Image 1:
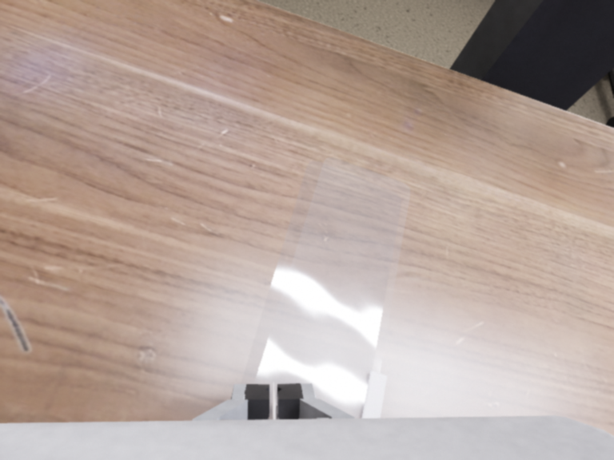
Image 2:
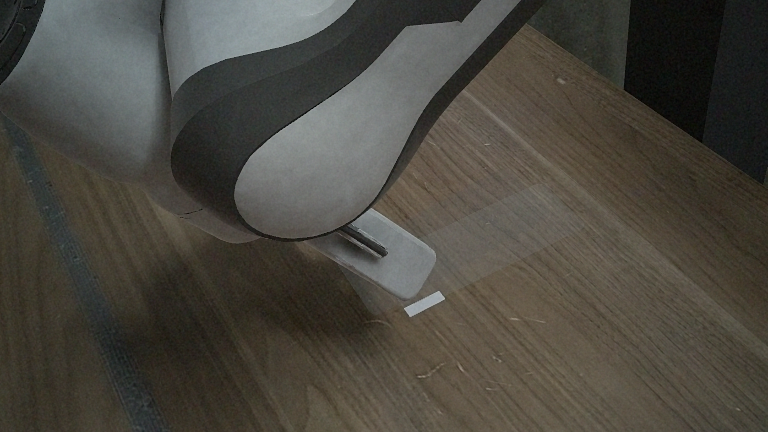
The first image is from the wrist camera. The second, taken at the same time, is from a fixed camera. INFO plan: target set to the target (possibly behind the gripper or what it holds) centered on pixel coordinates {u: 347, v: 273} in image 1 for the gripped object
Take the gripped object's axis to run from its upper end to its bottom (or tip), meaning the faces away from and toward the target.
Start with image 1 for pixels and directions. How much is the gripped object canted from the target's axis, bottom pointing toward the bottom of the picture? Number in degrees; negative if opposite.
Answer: -5.5
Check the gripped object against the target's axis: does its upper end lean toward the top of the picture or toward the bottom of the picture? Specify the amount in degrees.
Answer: 5.5 degrees down
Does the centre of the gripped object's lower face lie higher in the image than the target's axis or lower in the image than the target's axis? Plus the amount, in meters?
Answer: 0.021 m lower
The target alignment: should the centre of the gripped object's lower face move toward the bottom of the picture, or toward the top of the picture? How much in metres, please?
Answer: 0.021 m up
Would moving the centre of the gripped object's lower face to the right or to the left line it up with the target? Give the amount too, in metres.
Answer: 0.016 m right
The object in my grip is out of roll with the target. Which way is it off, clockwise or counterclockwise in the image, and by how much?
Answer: Counterclockwise, by 1.8°.
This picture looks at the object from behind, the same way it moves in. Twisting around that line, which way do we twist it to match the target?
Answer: Clockwise.
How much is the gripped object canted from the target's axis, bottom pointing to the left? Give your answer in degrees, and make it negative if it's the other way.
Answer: 4.6
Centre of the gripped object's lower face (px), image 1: (327, 300)
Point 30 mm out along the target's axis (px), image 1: (365, 252)
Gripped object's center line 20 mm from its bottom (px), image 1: (342, 292)
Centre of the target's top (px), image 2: (479, 244)
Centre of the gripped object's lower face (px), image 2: (443, 237)
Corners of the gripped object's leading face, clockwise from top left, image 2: (334, 260), (505, 165), (553, 215), (373, 318)
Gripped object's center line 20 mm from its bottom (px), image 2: (440, 221)
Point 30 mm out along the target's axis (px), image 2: (477, 216)
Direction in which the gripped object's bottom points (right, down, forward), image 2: [0.15, 0.61, 0.78]
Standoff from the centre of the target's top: 0.013 m
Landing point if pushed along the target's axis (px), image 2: (444, 250)
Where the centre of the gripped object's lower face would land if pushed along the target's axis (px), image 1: (320, 308)
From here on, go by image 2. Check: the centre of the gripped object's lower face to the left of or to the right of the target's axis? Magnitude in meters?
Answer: 0.026 m left
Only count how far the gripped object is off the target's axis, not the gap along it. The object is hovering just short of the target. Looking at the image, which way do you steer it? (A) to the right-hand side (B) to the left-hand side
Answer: A
